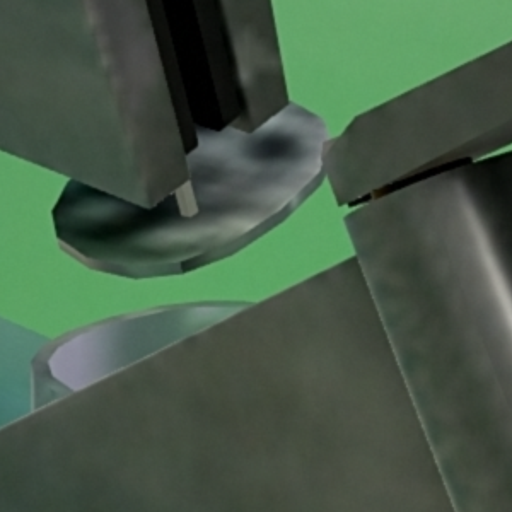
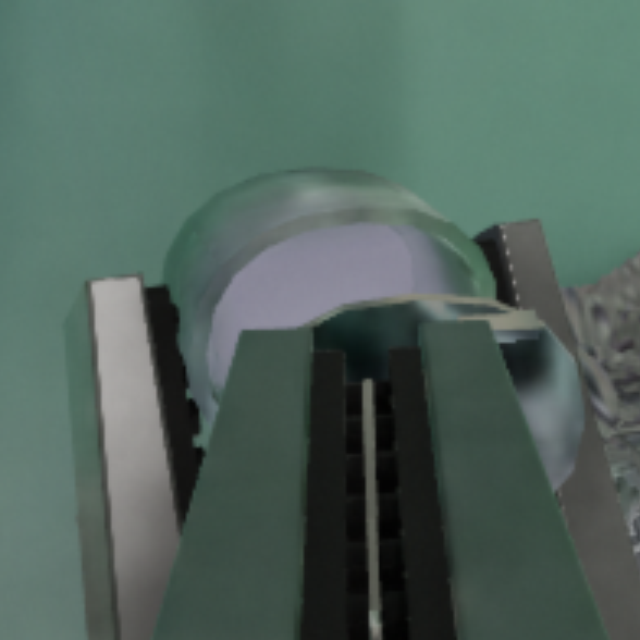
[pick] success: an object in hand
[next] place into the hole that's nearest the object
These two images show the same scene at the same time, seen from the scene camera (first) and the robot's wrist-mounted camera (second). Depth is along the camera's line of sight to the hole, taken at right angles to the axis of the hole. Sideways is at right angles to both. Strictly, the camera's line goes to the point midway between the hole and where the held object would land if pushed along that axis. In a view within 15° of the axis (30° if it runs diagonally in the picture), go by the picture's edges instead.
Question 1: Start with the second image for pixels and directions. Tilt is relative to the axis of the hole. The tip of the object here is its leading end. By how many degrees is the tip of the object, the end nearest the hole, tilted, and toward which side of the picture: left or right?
17° to the right

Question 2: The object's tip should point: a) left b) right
a

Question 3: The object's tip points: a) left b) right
b
